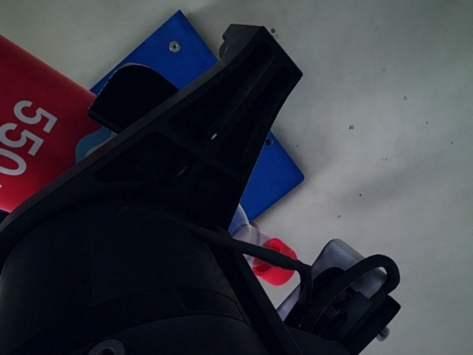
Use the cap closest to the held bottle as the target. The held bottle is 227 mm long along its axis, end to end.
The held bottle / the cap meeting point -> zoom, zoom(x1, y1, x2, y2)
zoom(210, 220, 310, 320)
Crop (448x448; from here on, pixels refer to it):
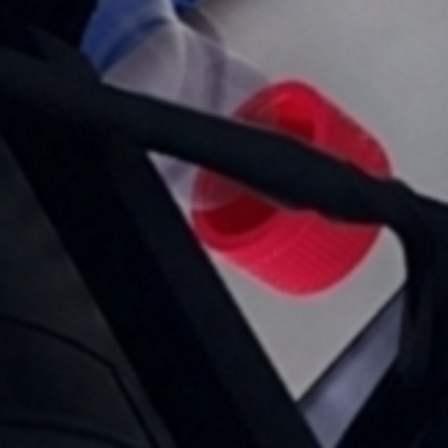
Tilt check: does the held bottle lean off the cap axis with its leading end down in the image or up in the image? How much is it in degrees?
7° up
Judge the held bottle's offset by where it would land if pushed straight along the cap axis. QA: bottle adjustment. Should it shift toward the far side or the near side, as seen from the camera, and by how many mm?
Far side, 1.7 mm
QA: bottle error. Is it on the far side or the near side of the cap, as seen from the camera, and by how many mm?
Near side, 1.7 mm
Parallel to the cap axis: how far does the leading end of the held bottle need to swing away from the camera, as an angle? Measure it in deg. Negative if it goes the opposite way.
-14
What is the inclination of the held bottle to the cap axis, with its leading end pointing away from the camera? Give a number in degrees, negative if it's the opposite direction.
14
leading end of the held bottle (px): [216, 132]
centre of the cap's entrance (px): [256, 163]
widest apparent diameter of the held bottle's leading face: 157 px
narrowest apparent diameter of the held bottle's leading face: 110 px
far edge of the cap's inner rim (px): [222, 138]
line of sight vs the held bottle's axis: 45°
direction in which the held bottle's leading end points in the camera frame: [0.69, 0.46, 0.56]
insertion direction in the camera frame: [0.73, 0.59, 0.33]
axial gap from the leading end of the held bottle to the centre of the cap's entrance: 0.0107 m
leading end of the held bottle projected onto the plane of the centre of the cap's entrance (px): [262, 165]
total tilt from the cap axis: 16°
